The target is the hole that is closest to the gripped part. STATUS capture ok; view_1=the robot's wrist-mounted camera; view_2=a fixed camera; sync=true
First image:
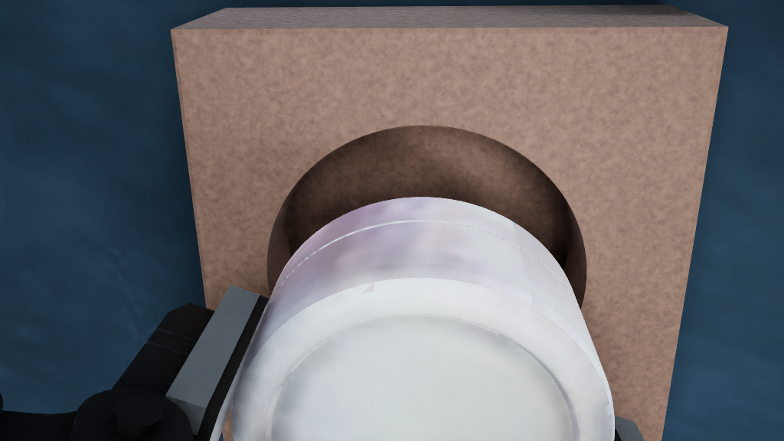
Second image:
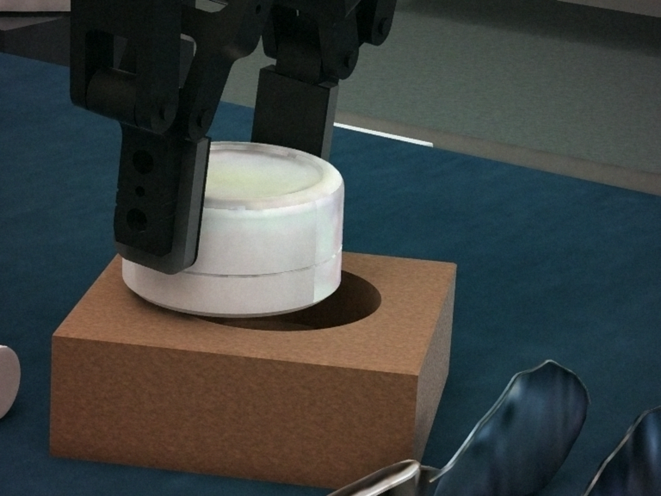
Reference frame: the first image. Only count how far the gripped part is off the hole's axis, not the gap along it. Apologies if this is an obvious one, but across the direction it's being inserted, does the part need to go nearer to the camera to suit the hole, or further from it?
nearer
